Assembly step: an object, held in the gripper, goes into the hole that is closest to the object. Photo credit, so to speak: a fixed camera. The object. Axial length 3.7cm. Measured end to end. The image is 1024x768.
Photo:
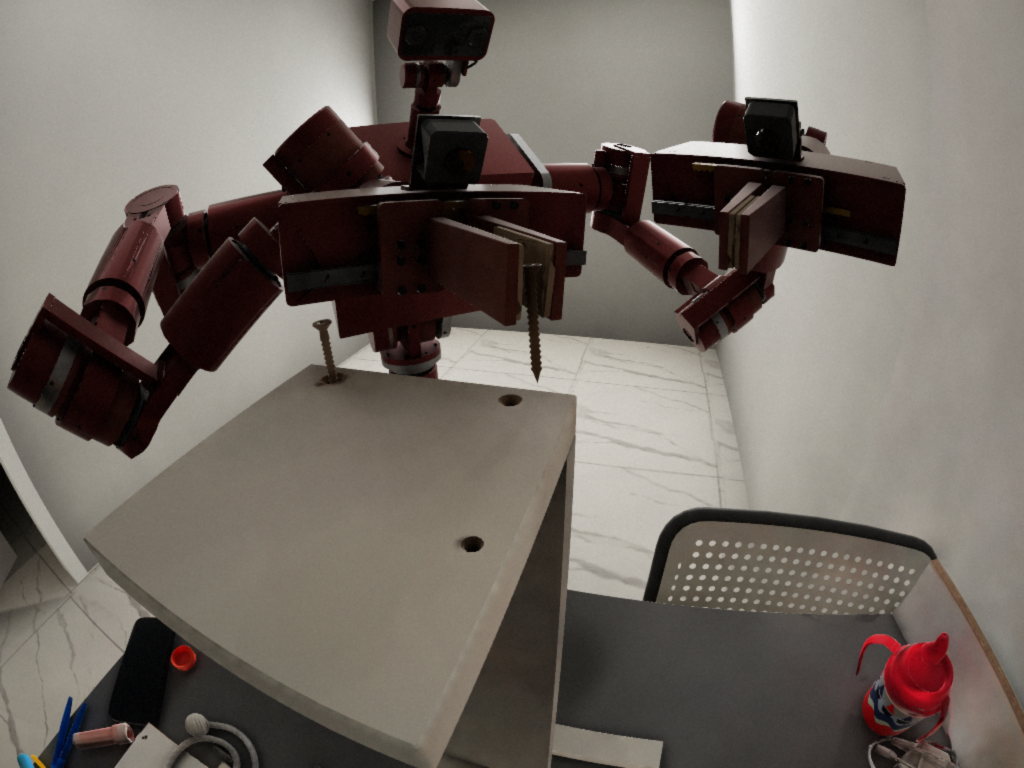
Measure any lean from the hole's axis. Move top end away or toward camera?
toward
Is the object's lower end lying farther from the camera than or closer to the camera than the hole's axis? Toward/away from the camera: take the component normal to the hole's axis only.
farther
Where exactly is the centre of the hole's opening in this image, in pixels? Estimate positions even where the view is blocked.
(510, 400)
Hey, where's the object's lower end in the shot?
(537, 383)
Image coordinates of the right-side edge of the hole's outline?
(520, 399)
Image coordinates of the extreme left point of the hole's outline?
(499, 400)
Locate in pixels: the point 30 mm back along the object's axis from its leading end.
(530, 287)
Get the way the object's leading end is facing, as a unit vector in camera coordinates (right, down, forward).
[0.08, 0.93, 0.35]
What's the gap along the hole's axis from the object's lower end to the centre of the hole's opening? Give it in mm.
5 mm
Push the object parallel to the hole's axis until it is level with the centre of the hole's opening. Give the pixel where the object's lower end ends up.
(537, 397)
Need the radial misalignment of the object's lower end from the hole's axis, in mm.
9 mm
